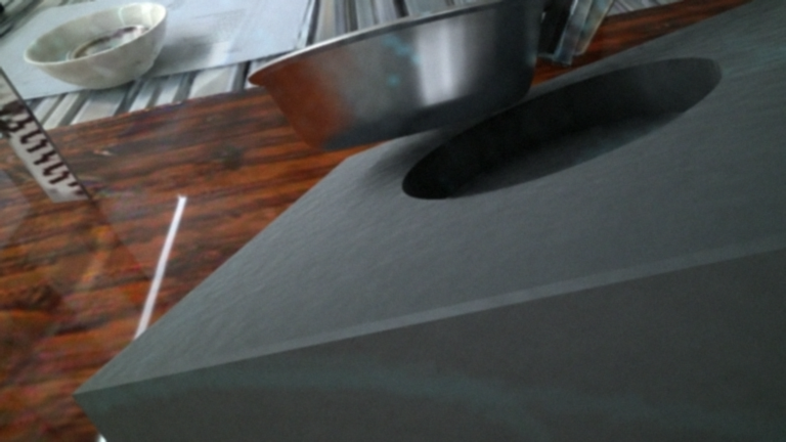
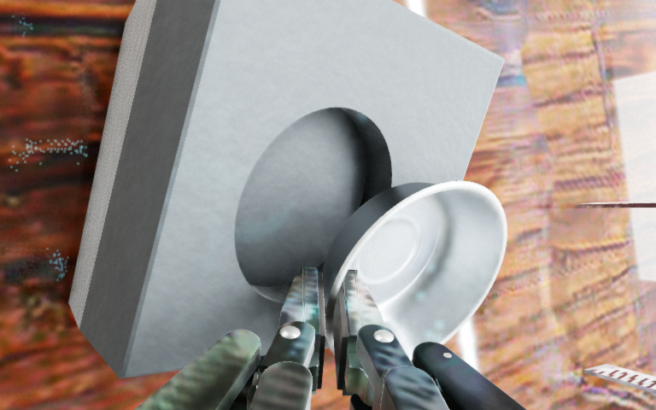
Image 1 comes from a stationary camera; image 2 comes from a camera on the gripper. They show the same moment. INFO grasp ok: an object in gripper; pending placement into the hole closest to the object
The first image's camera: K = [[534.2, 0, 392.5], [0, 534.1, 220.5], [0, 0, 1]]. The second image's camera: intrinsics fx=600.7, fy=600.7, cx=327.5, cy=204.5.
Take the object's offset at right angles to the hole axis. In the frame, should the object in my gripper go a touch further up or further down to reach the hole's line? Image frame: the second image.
up
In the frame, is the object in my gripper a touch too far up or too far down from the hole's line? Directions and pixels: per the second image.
down
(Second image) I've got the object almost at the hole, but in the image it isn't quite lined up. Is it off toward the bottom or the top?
bottom
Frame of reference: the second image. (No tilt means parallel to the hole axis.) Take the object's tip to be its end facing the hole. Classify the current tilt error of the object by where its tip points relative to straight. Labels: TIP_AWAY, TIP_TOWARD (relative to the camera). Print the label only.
TIP_AWAY
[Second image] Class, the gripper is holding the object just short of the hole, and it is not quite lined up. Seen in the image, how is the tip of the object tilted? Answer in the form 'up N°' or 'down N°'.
up 10.5°
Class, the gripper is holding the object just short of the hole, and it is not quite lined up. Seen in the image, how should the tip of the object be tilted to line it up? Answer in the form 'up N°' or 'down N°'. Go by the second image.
down 10.5°
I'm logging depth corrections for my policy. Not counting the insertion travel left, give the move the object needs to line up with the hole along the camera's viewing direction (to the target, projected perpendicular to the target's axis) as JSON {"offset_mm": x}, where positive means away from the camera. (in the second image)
{"offset_mm": -33.1}
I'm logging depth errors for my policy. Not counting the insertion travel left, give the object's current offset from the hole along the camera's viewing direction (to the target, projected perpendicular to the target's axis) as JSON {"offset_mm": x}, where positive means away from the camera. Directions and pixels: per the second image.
{"offset_mm": 33.1}
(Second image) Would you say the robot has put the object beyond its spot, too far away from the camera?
Yes
